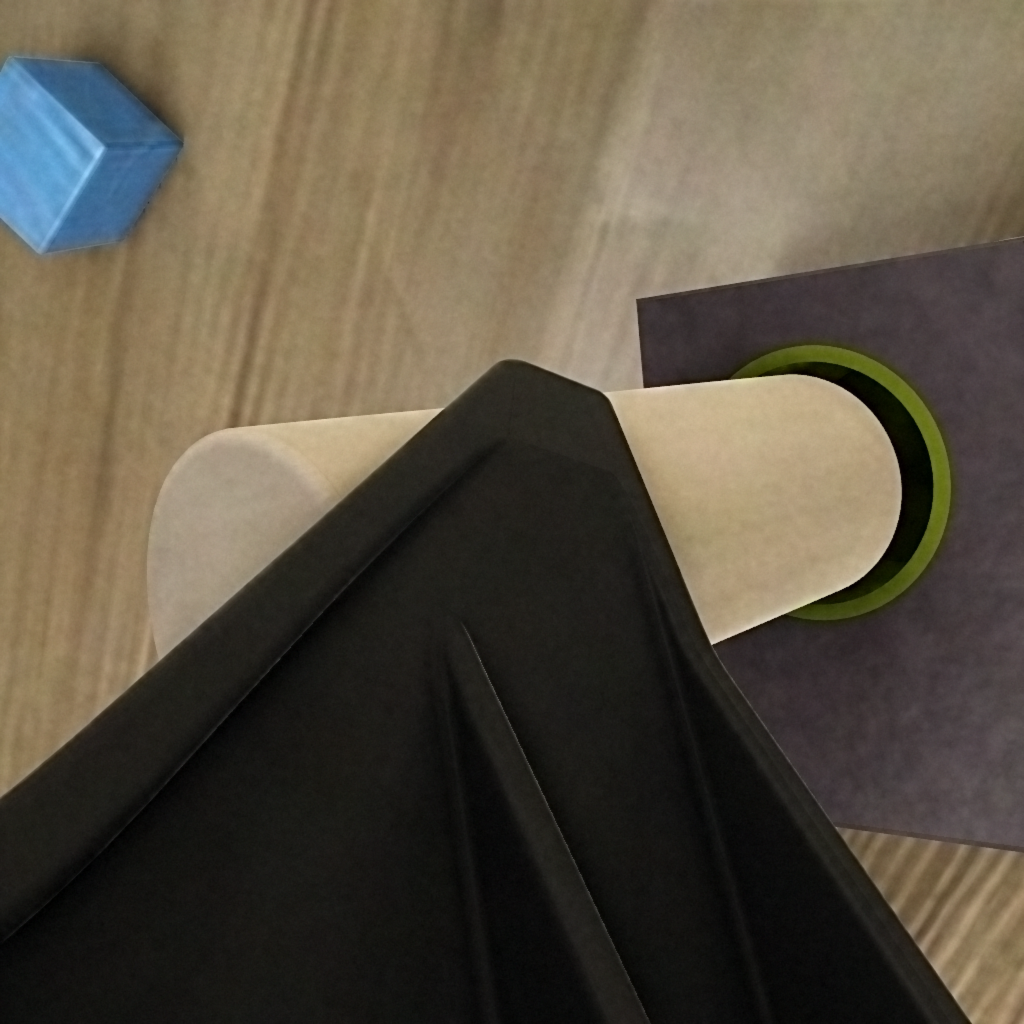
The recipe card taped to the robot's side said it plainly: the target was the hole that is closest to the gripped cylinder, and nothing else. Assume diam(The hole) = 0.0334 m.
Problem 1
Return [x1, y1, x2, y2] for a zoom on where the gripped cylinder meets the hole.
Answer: [604, 330, 1024, 750]
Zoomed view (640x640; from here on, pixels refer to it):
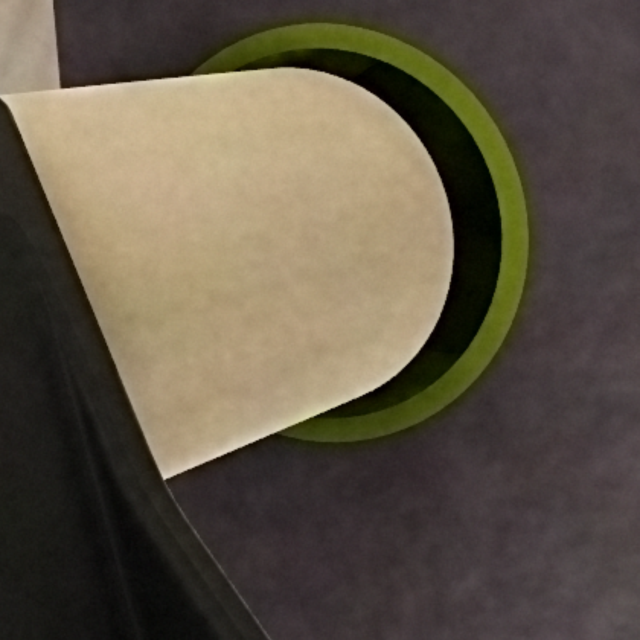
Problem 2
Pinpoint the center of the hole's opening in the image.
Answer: (313, 235)
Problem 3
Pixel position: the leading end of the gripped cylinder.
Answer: (293, 237)
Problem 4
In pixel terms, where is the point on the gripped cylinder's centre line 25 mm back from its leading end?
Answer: (141, 277)
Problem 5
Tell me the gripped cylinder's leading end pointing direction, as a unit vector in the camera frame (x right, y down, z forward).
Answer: [0.66, -0.14, 0.74]
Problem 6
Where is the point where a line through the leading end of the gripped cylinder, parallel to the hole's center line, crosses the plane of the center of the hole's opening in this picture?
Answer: (310, 232)
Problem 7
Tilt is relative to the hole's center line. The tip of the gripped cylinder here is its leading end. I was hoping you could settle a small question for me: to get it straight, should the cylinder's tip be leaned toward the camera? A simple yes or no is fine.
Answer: No
